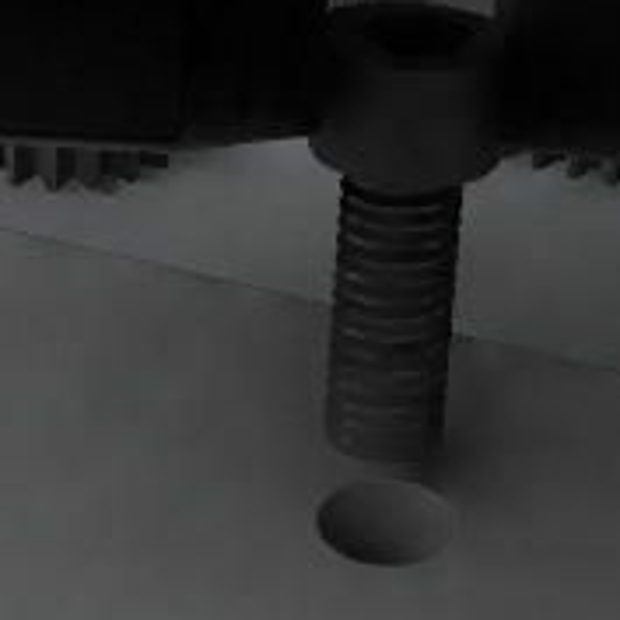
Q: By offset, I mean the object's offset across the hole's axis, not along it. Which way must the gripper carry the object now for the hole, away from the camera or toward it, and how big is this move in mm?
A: Toward the camera, 3.4 mm.
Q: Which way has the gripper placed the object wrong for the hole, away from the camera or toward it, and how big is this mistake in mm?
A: Away from the camera, 3.4 mm.
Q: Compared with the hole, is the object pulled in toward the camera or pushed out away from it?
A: Pushed out
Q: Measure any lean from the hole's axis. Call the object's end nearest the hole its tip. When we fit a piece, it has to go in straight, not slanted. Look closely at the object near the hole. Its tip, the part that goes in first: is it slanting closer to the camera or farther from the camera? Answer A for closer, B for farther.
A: A
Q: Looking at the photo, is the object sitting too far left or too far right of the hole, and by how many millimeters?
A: Too far left, 0.6 mm
